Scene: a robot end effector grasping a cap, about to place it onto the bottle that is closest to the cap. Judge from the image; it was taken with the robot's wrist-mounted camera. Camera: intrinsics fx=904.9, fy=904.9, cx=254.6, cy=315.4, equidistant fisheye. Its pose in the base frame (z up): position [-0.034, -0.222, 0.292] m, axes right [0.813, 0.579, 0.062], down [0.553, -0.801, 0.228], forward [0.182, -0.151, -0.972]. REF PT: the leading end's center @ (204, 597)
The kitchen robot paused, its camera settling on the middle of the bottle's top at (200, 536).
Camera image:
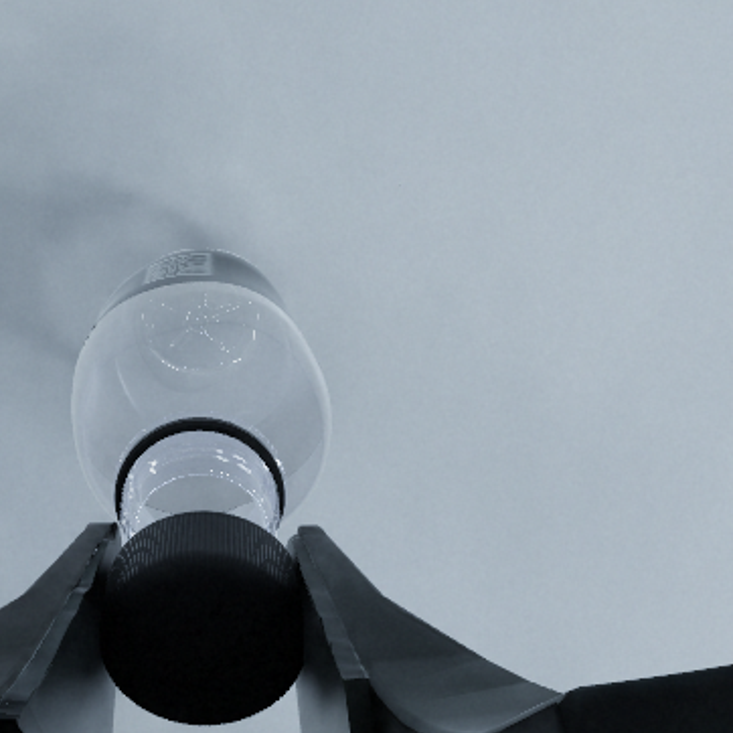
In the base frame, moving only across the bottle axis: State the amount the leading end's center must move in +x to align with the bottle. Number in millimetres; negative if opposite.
-2.2

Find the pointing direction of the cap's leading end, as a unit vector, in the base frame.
[0.02, 0.01, -1.00]

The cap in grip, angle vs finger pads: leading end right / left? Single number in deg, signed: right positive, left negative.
0

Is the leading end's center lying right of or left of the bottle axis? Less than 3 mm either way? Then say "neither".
neither

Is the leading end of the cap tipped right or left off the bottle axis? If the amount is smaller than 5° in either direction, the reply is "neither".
neither

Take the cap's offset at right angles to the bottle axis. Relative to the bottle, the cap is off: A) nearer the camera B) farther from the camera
B

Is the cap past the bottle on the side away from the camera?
Yes

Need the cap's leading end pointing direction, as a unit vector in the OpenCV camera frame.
[-0.04, -0.23, 0.97]

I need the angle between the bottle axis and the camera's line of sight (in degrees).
27

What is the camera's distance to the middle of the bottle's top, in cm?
15.1 cm

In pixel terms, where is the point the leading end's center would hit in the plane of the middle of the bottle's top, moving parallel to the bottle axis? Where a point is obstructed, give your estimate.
(203, 553)

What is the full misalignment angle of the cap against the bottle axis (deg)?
1
